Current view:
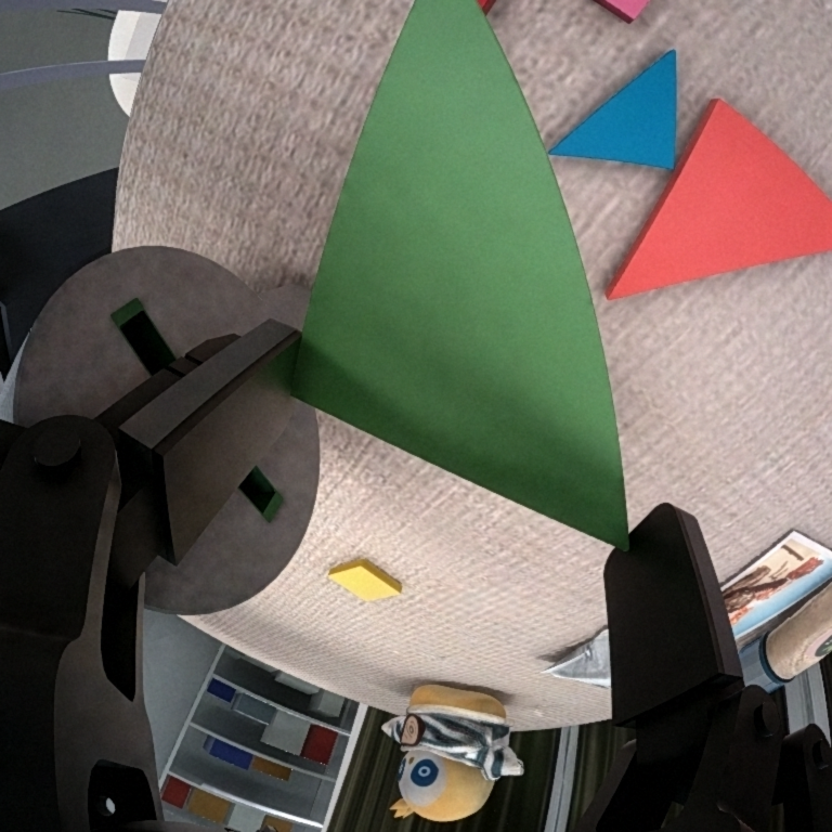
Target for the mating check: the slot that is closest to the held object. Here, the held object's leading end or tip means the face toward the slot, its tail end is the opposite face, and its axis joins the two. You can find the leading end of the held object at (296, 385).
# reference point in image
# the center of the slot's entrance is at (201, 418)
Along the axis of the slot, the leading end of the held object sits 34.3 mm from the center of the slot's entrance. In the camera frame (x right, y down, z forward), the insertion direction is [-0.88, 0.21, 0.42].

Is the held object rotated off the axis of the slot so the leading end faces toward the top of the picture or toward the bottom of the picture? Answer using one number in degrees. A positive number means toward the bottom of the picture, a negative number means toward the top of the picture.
-1
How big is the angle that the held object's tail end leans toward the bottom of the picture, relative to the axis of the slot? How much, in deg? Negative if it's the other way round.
1
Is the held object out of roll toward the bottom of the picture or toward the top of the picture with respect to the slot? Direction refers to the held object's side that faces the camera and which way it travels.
Up
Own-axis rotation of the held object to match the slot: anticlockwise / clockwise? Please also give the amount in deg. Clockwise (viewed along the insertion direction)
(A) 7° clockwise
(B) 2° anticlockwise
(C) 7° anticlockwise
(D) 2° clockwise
B
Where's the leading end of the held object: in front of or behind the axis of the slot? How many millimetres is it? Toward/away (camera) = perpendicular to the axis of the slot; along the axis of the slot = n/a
In front, 2.9 mm
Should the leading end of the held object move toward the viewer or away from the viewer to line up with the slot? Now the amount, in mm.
Away, 2.9 mm
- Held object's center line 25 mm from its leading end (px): (419, 349)
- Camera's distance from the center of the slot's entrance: 10.3 cm
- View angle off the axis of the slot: 36°
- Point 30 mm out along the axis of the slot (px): (288, 386)
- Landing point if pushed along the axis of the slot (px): (192, 422)
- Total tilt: 1°
